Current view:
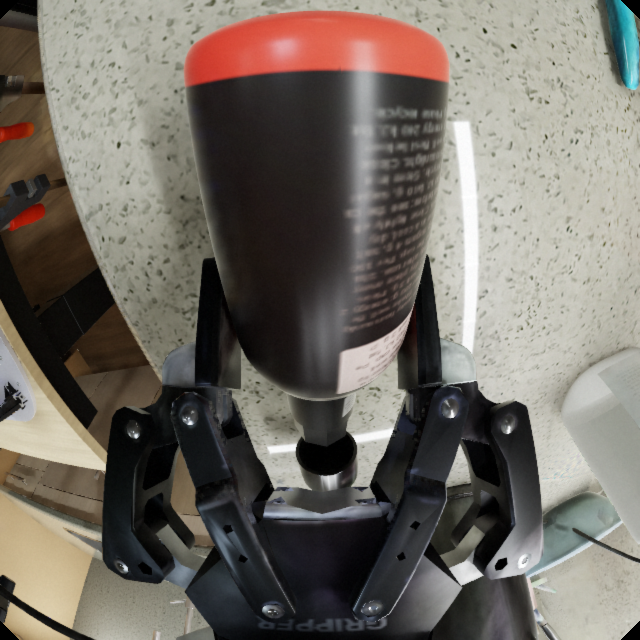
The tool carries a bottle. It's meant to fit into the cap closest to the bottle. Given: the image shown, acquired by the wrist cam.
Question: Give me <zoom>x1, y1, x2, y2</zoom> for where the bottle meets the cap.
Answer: <zoom>140, 260, 450, 570</zoom>
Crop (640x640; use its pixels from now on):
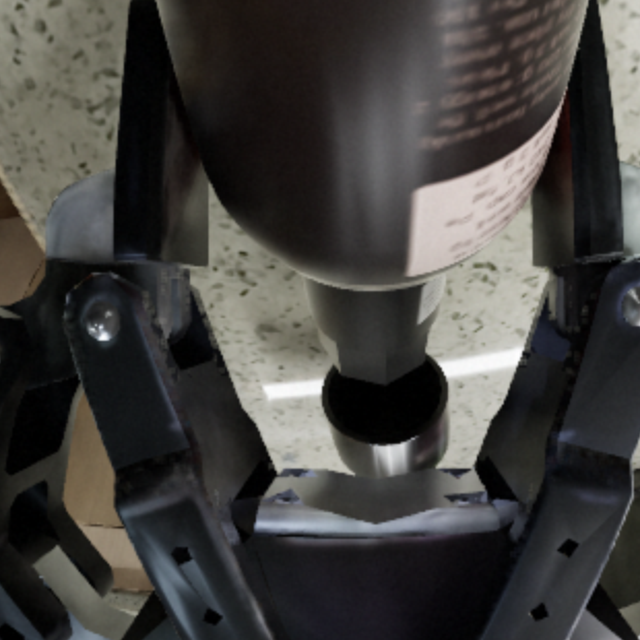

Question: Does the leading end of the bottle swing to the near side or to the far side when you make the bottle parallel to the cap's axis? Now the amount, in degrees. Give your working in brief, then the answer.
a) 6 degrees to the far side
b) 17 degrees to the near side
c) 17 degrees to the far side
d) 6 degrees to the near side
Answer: Leading end at (376, 333)
50 mm back along its center line: (373, 219)
If it were straight, that would be at (353, 168)
The difference has a component of 44.4 px to the near side
At about 3.11 px/mm, that's 44.4 / 3.11 = 14.3 mm
Its rear end leans asin(14.3 / 50) = 17° that way, so its leading end points to the far side
So: b

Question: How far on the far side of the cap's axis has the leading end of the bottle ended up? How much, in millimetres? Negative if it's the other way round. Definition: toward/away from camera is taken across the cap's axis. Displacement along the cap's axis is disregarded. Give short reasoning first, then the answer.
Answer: Leading end at (376, 333), cap at (384, 390)
Gap along the axis ≈ 16.0 mm
Pushed straight in, it lands at (381, 371)
Its miss has a component of 19.8 px to the far side
Scale that way ≈ 2.99 px/mm
Offset = 19.8 / 2.99 = 6.6 mm
So: 6.6

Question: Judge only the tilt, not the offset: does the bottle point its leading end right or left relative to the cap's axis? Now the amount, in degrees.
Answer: 3 degrees left
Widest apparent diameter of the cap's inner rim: 114 px
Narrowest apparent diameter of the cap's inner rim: 90 px
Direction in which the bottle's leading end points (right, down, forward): [0.02, 0.69, 0.73]
